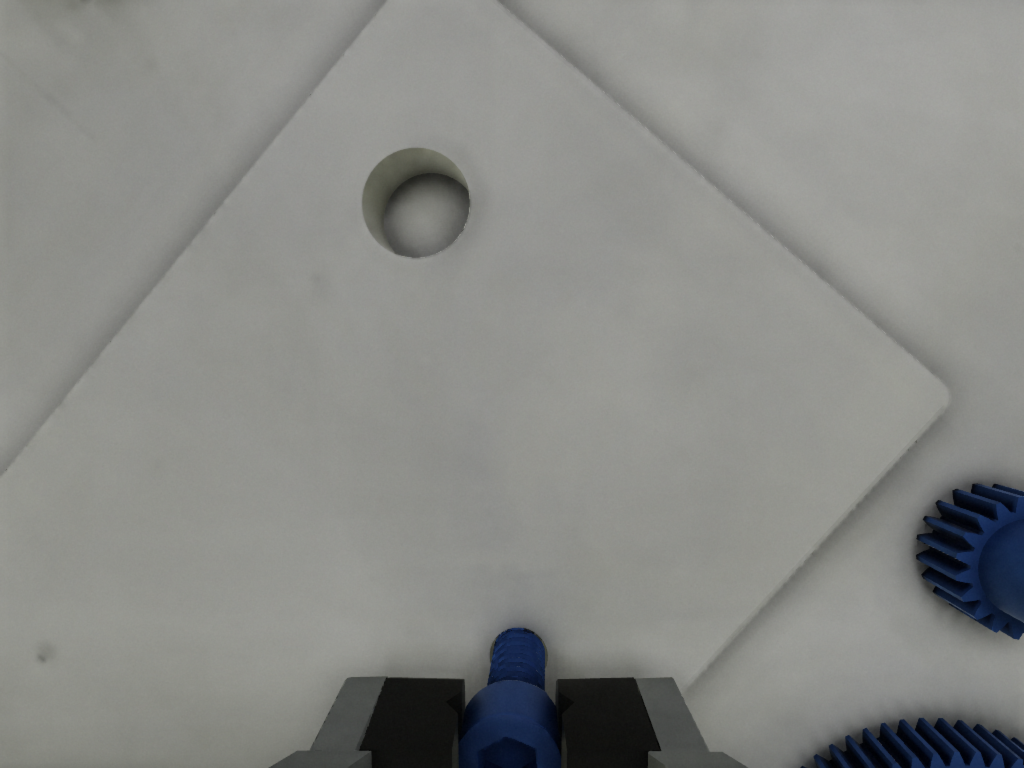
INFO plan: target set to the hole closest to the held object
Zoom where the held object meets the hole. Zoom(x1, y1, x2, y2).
zoom(410, 558, 620, 768)
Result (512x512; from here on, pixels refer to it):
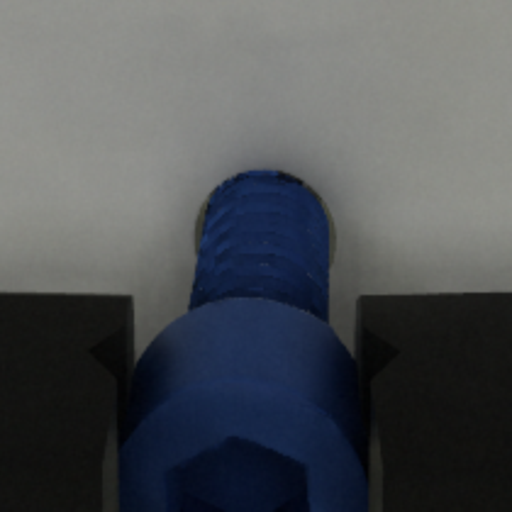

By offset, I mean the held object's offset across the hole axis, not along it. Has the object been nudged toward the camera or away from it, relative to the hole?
Toward it

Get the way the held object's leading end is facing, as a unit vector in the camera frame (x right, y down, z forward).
[0.06, -0.06, 1.00]

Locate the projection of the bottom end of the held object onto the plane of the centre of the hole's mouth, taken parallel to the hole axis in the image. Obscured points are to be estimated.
[266, 226]

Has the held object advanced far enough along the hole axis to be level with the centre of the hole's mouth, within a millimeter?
Yes

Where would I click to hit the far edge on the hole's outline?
[258, 308]

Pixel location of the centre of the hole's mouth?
[264, 240]

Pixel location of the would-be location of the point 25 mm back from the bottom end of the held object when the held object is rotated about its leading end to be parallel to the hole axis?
[244, 459]

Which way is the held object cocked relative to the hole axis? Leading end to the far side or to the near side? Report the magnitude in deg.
Near side, 1°
